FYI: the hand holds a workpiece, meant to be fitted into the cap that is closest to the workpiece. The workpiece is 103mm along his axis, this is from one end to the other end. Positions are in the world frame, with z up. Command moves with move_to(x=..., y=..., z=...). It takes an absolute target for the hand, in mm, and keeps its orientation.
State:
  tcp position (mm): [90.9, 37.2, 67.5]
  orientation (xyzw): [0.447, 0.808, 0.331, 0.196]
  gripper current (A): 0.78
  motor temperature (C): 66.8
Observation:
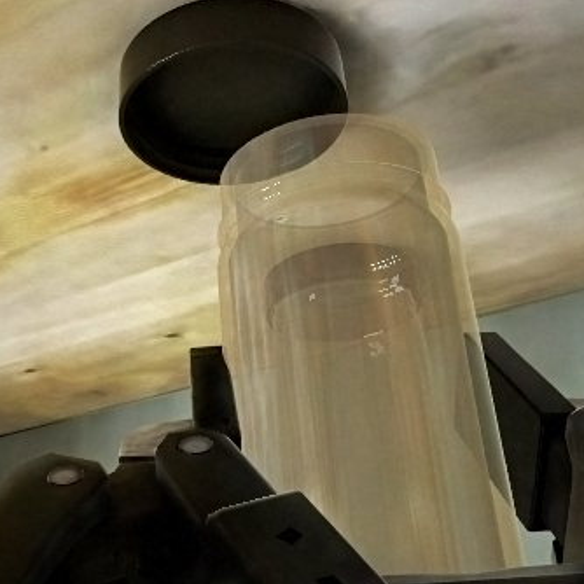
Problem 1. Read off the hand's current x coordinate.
90.9

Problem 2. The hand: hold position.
move_to(x=90.9, y=37.2, z=67.5)
